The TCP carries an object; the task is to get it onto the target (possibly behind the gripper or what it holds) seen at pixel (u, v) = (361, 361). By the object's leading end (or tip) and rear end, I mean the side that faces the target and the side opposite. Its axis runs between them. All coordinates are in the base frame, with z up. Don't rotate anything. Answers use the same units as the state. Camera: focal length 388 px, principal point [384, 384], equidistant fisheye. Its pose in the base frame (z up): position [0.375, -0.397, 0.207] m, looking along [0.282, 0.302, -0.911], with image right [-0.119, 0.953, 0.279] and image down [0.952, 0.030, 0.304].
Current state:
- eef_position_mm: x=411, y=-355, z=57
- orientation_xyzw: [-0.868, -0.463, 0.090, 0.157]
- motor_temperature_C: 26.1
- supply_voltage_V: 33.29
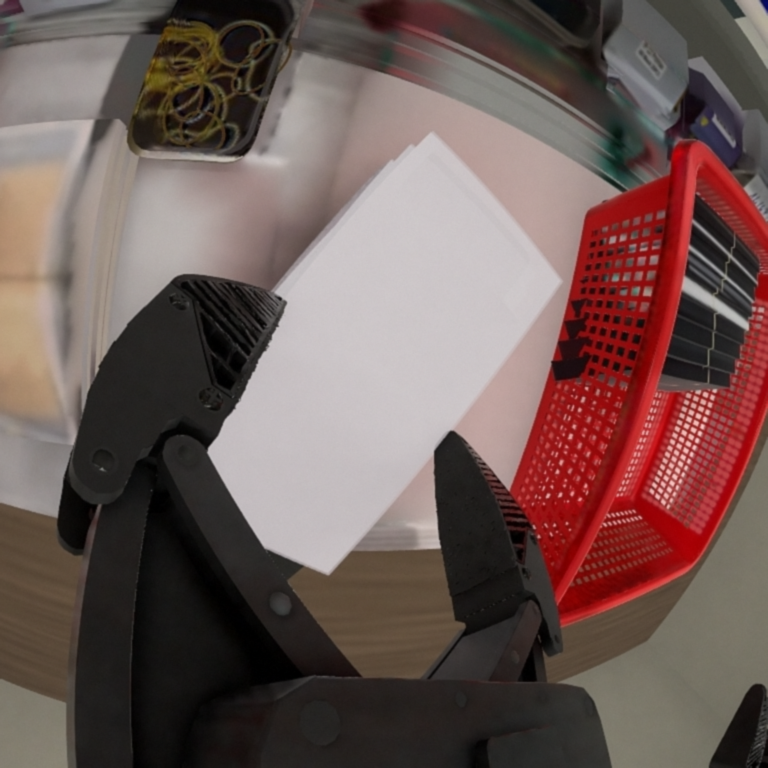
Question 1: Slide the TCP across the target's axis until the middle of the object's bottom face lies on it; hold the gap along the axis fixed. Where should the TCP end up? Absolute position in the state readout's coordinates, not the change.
x=411, y=-354, z=57
